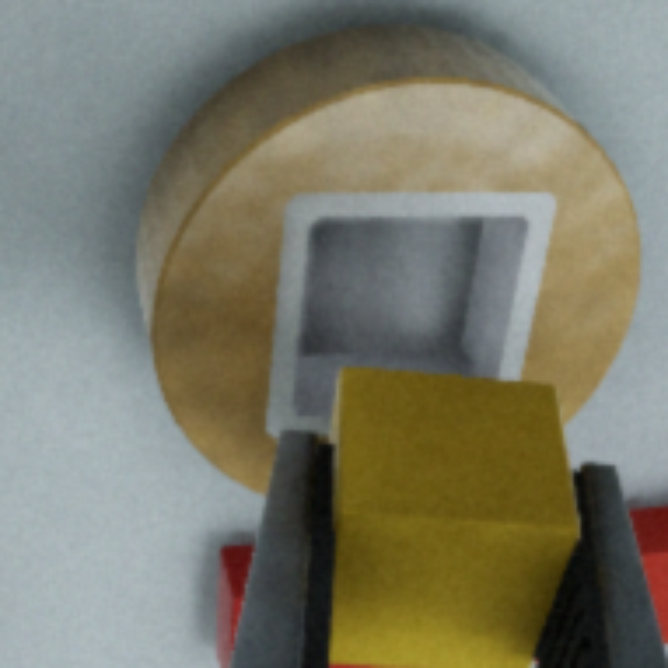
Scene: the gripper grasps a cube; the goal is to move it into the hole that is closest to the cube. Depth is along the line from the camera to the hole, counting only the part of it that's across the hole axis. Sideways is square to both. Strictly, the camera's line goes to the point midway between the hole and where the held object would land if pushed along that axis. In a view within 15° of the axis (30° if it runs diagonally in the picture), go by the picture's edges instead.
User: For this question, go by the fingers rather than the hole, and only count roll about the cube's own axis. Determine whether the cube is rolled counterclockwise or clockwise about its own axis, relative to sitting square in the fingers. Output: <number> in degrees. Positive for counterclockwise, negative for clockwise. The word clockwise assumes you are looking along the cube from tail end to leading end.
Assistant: 1

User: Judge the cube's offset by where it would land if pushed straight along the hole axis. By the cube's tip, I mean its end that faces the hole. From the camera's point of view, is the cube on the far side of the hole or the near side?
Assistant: The far side

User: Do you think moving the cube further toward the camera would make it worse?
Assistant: No

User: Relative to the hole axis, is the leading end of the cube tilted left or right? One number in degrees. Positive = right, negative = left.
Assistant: 16

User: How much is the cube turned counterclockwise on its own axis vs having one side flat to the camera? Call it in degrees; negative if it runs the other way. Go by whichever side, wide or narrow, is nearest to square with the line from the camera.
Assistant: -11

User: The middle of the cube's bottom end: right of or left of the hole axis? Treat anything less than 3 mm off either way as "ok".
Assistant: left

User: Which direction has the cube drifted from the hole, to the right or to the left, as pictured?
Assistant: It has drifted to the left.

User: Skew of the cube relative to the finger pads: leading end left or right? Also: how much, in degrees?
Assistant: left, 2°

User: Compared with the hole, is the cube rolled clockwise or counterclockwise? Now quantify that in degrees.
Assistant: counterclockwise, 1°

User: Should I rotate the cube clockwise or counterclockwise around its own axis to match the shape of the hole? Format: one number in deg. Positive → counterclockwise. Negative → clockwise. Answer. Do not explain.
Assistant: -1
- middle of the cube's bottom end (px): (433, 450)
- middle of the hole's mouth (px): (408, 318)
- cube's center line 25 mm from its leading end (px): (440, 592)
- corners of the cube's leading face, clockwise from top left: (339, 359), (559, 379), (514, 530), (318, 515)
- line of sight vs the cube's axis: 45°
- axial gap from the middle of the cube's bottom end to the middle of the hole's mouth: 17.0 mm
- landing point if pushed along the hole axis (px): (399, 381)
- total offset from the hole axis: 10.9 mm
